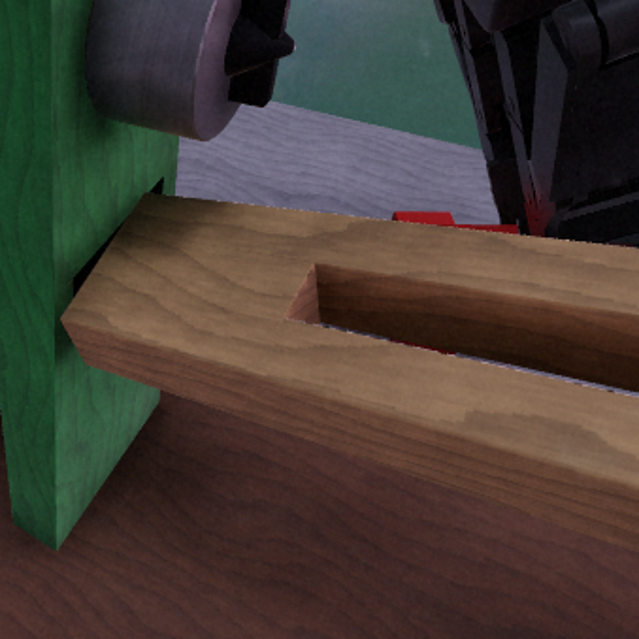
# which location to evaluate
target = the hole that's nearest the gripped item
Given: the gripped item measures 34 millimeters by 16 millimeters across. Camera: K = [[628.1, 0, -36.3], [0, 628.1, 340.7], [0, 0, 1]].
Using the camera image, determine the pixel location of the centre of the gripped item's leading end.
(113, 277)
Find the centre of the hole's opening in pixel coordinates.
(120, 256)
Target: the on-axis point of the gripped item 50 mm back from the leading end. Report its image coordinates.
(398, 341)
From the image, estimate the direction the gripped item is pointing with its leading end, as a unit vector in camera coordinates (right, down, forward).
[-0.70, -0.26, 0.66]
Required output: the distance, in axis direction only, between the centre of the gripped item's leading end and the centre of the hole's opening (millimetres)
2.1 mm
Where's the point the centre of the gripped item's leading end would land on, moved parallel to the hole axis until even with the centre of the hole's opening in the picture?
(104, 274)
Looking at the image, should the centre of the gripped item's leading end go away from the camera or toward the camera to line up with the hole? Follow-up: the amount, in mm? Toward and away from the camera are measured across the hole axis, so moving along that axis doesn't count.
Away, 4.9 mm
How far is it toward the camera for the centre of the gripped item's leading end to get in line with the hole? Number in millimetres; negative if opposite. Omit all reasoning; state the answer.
-4.9
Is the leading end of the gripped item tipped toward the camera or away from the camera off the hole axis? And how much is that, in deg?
Away, 10°
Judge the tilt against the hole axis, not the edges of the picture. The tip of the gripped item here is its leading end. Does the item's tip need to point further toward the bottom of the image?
No
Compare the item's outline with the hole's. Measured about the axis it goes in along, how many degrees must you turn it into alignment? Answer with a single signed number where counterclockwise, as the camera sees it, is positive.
-12 degrees
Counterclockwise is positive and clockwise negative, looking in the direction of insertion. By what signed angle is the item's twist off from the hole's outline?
+12°
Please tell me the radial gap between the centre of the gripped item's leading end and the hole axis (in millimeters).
6.7 mm
